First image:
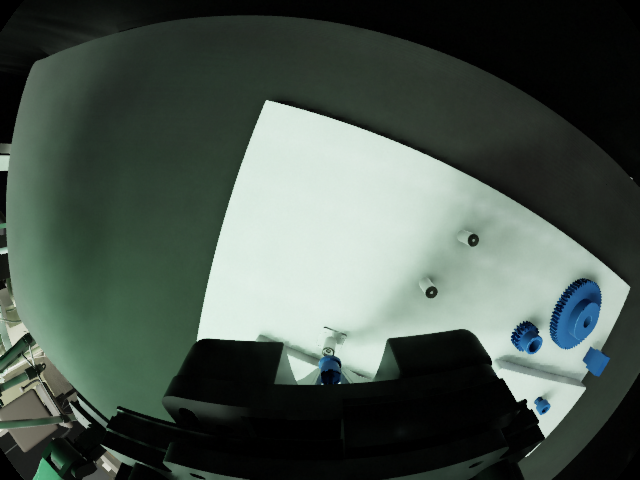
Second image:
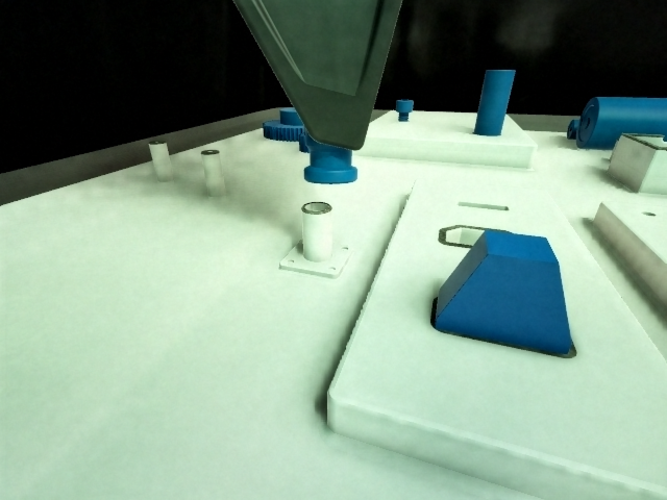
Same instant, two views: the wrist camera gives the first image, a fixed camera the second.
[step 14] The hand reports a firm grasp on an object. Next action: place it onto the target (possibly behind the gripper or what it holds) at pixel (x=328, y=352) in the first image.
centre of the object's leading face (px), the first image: [330, 363]
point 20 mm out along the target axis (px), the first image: [323, 370]
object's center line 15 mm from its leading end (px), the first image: [330, 378]
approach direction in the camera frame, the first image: [0.15, -0.16, 0.98]
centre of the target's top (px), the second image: [316, 206]
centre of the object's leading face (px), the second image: [330, 180]
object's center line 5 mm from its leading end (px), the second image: [330, 161]
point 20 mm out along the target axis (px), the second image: [314, 129]
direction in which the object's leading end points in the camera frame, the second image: [-0.01, 0.94, 0.35]
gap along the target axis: 0.66 cm
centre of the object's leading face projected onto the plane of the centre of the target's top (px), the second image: [330, 203]
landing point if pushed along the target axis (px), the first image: [331, 357]
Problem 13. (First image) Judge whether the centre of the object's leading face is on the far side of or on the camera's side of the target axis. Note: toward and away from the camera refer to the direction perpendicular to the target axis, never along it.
far side
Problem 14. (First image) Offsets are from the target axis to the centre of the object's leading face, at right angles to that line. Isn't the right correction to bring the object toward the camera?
Yes
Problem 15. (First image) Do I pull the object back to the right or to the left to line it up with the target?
left
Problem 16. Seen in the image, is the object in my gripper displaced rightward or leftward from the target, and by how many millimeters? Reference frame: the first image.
Rightward, 2.8 mm
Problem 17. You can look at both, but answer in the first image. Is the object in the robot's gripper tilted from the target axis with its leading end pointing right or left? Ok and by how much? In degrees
8° left
